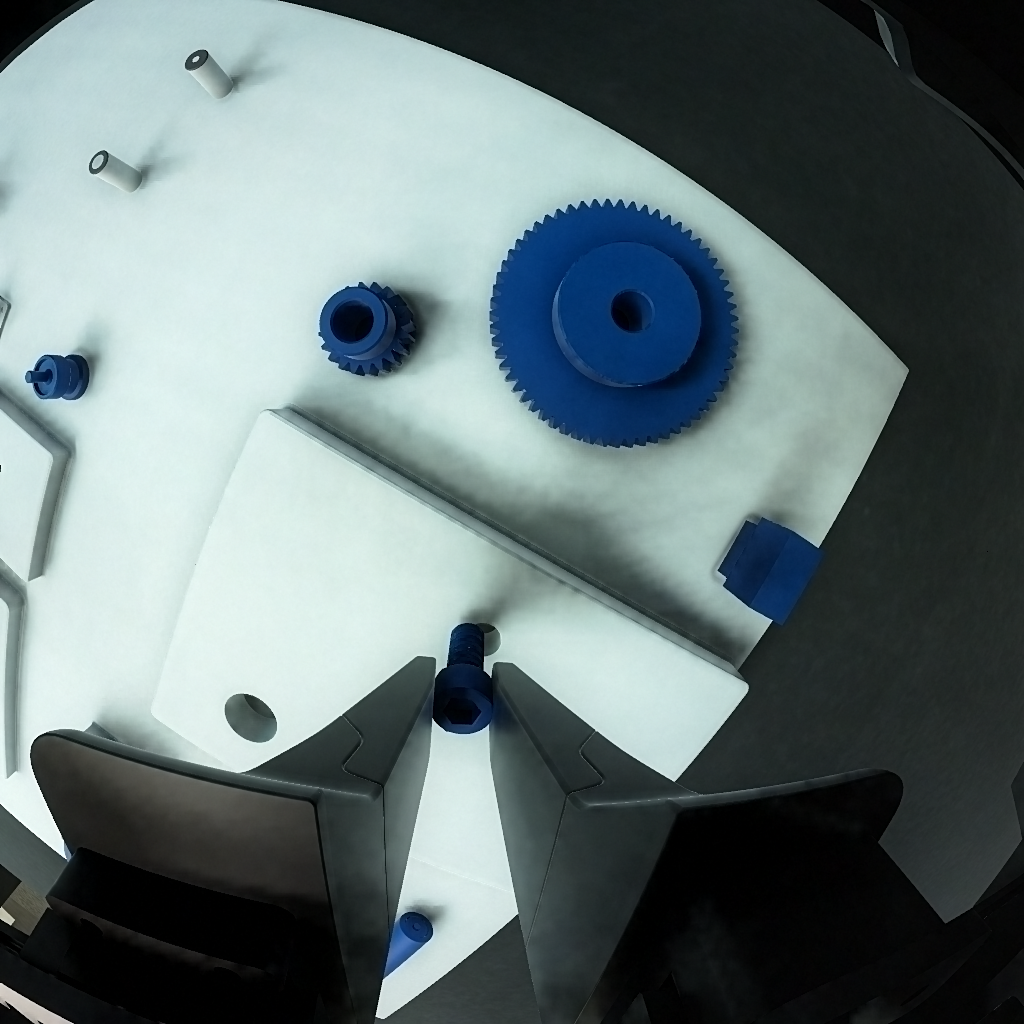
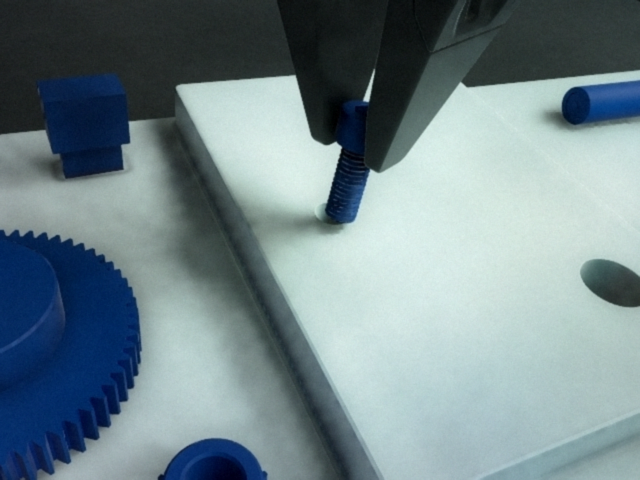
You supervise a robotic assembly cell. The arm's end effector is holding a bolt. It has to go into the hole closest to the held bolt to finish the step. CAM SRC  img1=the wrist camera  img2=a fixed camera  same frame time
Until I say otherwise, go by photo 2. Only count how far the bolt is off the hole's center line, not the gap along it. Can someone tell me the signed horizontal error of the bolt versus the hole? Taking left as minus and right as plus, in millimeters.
+2.0 mm

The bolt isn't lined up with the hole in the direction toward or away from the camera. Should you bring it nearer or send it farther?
Farther

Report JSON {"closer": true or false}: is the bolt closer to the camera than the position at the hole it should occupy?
{"closer": true}

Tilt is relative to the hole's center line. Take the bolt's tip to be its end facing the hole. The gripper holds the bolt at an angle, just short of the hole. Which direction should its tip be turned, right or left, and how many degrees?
Right, 4 degrees

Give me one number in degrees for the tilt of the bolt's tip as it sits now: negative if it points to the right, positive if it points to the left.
+4°

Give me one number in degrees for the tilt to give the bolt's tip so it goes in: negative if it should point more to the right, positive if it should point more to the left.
-4°

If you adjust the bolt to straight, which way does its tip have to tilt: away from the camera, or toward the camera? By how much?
Away from the camera, 7 degrees

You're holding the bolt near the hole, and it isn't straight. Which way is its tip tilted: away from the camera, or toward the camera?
toward

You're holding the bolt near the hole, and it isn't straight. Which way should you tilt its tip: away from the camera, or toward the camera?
away
